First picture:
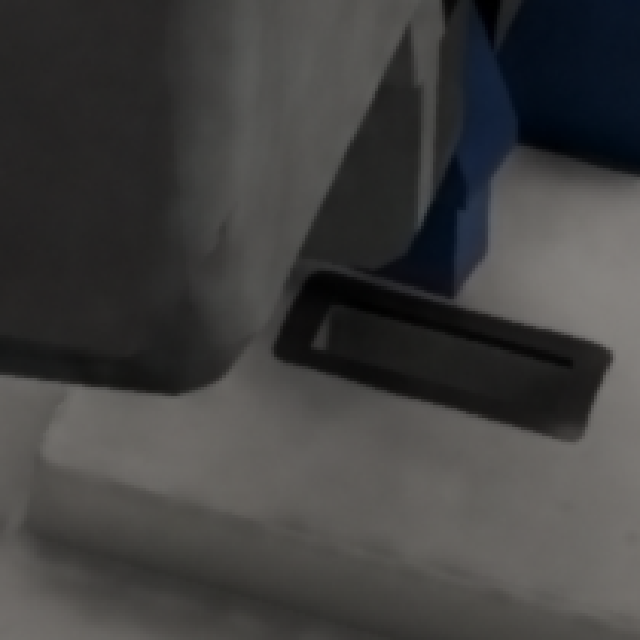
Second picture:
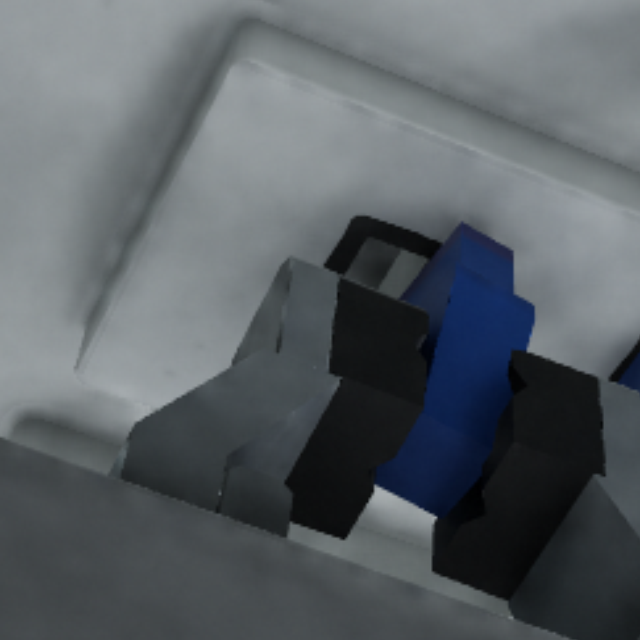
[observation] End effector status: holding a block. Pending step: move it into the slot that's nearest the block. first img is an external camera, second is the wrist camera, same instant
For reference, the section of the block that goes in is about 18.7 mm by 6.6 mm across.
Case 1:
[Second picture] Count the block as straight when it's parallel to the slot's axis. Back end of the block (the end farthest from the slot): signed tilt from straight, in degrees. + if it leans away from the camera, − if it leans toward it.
-6°

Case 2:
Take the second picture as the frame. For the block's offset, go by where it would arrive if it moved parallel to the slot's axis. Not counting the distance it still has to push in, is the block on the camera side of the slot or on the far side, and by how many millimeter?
On the camera side, 6 mm.

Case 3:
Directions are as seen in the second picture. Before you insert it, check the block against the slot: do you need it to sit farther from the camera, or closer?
Farther

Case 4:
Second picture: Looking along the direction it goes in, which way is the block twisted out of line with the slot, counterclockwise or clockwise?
It's twisted 8° clockwise out of line.

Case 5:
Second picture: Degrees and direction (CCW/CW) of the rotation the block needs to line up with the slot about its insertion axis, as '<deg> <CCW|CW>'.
8 CCW

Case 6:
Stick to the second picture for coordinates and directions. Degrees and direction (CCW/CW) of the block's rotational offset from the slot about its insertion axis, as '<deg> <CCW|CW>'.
8 CW

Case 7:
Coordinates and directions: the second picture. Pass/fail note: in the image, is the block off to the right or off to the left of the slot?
Off to the right

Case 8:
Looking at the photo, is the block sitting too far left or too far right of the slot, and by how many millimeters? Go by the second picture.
Too far right, 8 mm
